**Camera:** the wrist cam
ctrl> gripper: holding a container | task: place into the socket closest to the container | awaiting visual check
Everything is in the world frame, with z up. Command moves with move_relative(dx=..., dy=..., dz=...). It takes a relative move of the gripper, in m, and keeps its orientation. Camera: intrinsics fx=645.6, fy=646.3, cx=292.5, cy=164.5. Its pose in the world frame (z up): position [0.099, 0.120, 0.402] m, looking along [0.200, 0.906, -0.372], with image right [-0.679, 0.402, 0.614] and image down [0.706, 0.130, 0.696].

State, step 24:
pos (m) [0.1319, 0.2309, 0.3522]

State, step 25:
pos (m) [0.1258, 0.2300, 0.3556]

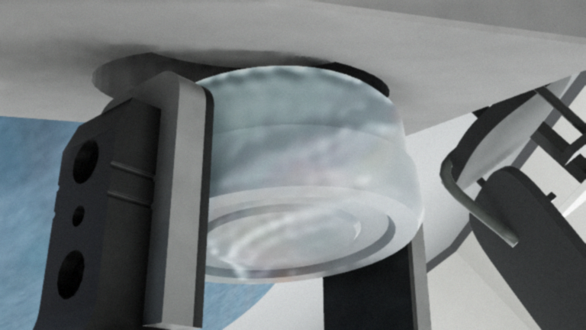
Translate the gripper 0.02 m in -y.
move_relative(dx=0.0000, dy=-0.0200, dz=0.0000)
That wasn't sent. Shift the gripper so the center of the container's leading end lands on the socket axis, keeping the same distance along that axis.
move_relative(dx=0.0038, dy=-0.0024, dz=-0.0037)
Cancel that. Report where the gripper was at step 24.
[0.1319, 0.2309, 0.3522]
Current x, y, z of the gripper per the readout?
[0.1258, 0.2300, 0.3556]
